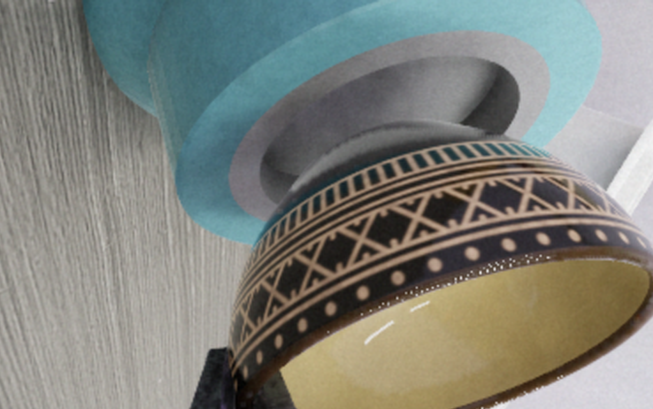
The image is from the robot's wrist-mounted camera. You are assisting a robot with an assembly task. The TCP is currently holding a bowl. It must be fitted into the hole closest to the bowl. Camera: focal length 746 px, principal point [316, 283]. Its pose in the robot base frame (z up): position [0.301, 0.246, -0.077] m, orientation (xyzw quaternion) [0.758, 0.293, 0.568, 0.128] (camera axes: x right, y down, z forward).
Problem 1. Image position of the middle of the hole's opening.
[389, 147]

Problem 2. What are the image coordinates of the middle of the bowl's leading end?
[380, 180]

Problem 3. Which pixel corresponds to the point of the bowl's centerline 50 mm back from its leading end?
[437, 334]

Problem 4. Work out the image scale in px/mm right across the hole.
3.3

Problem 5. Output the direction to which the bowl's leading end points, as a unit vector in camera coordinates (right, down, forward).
[-0.26, -0.86, 0.44]

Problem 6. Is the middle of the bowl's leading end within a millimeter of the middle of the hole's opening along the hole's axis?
no

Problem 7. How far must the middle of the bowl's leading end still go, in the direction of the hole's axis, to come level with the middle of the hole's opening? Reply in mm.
14.6 mm

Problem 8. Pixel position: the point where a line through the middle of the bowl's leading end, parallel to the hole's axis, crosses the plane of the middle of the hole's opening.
[365, 138]

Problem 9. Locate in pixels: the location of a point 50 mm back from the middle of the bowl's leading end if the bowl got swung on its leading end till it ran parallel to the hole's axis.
[438, 339]

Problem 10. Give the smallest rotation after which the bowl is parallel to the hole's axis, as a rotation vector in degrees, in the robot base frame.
[0, 5, 4]

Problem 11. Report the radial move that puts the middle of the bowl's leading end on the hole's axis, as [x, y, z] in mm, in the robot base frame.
[10.2, 5.2, 3.9]

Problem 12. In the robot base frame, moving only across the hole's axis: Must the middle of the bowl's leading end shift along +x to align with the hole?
yes

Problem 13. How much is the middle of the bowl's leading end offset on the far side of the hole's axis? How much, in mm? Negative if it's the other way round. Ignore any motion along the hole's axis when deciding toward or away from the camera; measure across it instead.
-10.6

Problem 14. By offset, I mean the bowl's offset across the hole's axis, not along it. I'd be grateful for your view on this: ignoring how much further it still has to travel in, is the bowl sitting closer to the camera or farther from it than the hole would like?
closer

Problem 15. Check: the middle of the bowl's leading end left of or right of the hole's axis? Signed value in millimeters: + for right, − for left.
-5.9

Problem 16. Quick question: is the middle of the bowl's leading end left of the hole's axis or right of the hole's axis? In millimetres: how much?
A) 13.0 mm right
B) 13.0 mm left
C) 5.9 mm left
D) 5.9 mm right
C

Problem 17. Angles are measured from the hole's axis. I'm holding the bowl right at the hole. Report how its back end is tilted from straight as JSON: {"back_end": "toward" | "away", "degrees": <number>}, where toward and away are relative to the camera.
{"back_end": "toward", "degrees": 6}

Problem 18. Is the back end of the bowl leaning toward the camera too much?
Yes
